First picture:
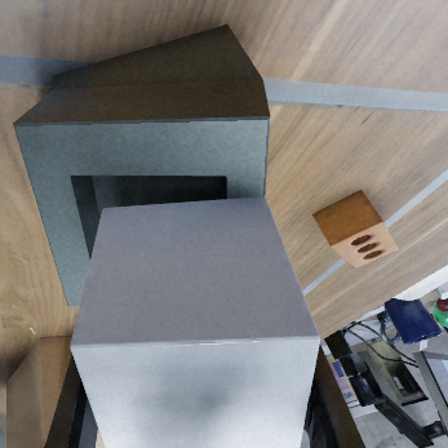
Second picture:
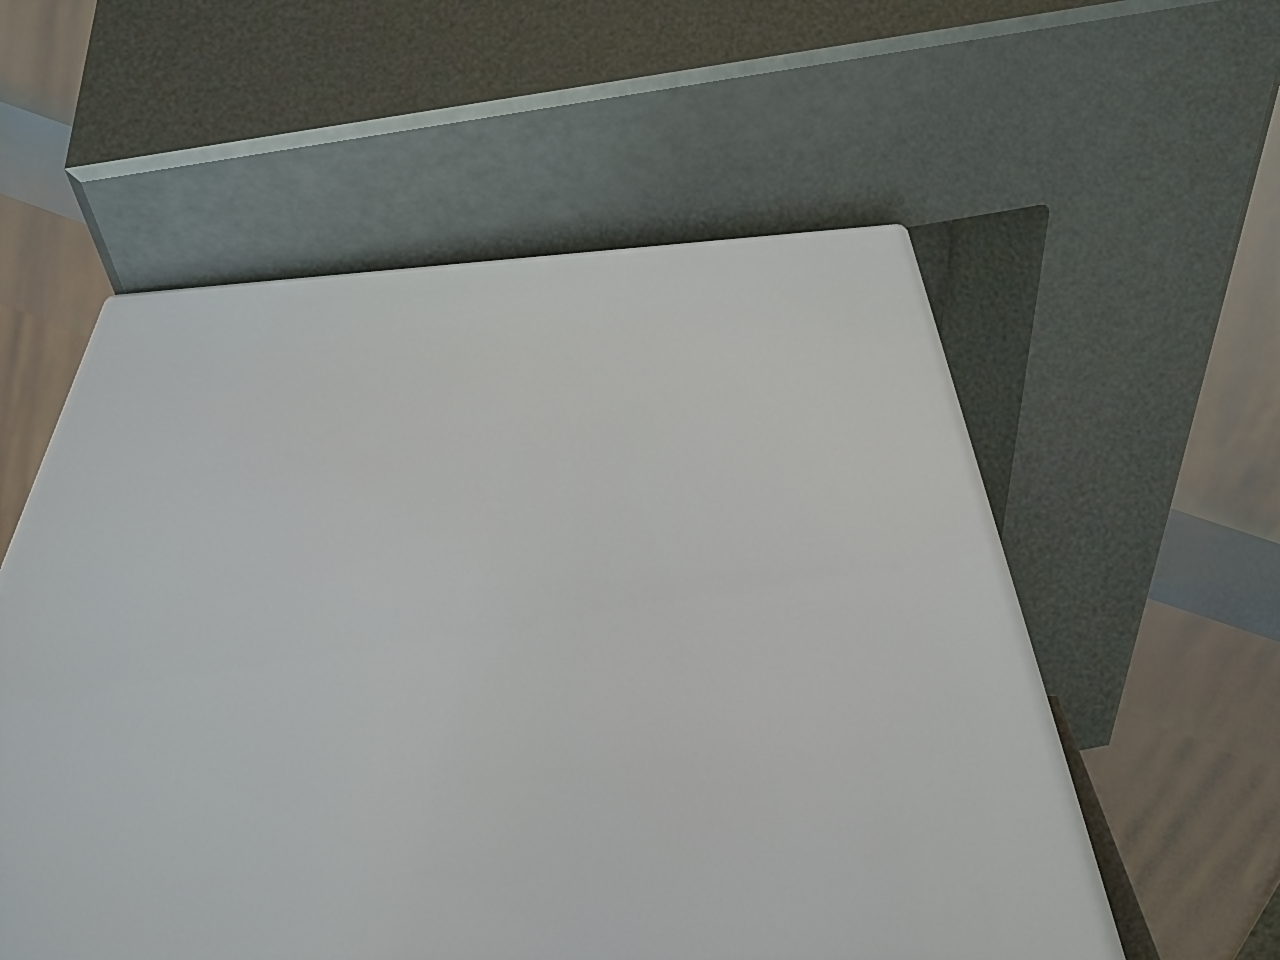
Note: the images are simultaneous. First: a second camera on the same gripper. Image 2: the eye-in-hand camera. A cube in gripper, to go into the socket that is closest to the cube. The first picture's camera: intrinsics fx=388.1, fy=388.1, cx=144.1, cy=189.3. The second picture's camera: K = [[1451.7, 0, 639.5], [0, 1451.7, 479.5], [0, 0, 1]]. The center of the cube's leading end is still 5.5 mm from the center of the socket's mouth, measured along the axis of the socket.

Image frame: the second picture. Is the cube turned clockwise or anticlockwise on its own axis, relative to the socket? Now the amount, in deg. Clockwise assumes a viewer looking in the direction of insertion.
anticlockwise, 1°

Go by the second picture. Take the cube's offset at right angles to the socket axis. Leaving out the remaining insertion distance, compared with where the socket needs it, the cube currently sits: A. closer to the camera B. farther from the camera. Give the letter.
A

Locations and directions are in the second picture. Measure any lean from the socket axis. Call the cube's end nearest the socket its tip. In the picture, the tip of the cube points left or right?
right

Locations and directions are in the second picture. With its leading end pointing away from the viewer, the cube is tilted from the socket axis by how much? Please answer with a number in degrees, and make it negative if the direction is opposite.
1

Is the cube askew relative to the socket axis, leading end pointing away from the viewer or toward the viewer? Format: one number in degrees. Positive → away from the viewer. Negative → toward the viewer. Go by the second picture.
1

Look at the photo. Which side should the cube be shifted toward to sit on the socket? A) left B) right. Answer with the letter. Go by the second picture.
B

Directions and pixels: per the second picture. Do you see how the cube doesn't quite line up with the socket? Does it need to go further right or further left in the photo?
It needs to go further right.
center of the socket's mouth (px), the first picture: [152, 238]
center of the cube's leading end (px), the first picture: [187, 261]
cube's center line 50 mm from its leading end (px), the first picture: [194, 365]
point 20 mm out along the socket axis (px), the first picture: [143, 269]
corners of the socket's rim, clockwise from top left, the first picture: [69, 175], [226, 175], [226, 294], [96, 285]
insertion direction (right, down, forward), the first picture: [0.19, -0.53, 0.83]
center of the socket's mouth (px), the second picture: [705, 525]
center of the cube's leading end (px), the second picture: [552, 536]
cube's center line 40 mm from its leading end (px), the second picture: [547, 913]
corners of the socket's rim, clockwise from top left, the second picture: [314, 328], [1050, 203], [983, 664], [442, 770]
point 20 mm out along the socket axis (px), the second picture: [751, 674]
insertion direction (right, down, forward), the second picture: [-0.18, -0.68, 0.71]
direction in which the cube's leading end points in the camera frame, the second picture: [-0.03, -0.69, 0.73]
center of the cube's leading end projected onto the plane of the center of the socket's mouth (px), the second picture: [544, 497]
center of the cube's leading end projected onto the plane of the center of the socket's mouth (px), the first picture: [188, 253]
